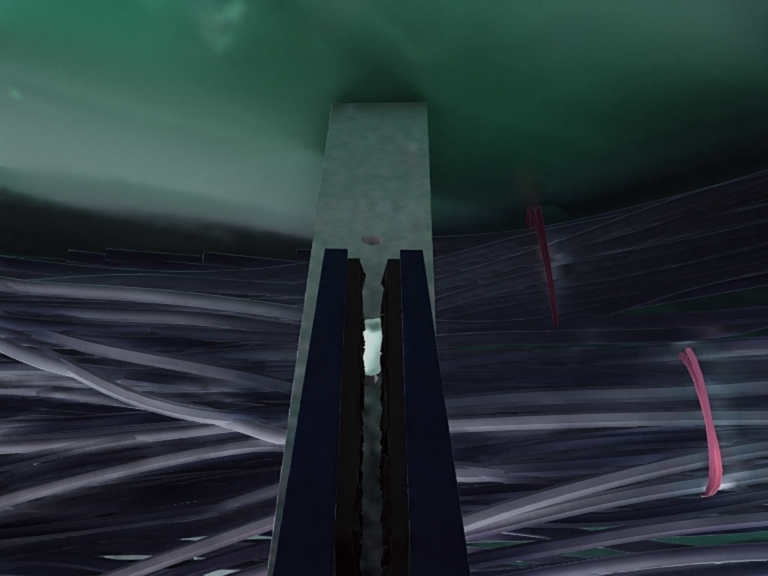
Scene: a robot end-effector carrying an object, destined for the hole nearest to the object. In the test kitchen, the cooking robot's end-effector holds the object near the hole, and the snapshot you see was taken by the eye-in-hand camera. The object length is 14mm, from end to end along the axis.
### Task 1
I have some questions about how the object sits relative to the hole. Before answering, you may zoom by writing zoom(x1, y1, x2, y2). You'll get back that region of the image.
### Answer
zoom(330, 300, 430, 400)
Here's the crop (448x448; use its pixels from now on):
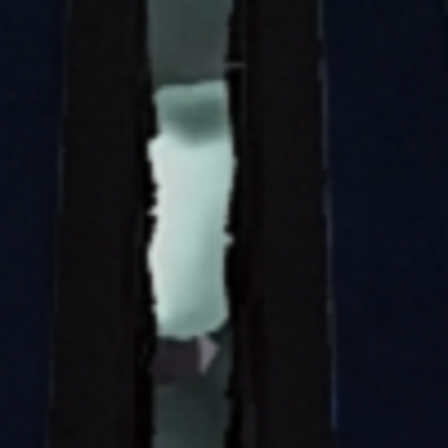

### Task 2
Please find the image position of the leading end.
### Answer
[183, 338]

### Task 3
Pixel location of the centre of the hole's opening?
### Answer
[156, 357]

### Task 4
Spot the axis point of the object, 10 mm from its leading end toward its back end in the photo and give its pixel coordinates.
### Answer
[189, 170]

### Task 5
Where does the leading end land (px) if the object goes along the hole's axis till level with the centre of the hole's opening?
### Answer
[184, 359]

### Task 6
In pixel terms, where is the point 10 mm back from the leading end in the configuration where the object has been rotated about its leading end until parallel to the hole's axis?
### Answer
[173, 169]

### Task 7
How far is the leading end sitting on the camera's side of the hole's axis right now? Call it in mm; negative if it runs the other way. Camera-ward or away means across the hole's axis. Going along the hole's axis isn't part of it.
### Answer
0

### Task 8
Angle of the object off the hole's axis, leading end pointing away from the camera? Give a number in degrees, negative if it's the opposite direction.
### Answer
0

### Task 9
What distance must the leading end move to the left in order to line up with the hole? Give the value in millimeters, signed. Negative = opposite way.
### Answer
1

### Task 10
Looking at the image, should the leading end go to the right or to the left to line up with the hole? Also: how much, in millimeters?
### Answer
Left, 1 mm

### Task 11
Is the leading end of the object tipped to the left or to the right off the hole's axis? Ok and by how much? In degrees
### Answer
Left, 4°

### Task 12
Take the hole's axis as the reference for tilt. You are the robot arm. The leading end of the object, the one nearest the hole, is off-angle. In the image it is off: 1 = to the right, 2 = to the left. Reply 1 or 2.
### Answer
2
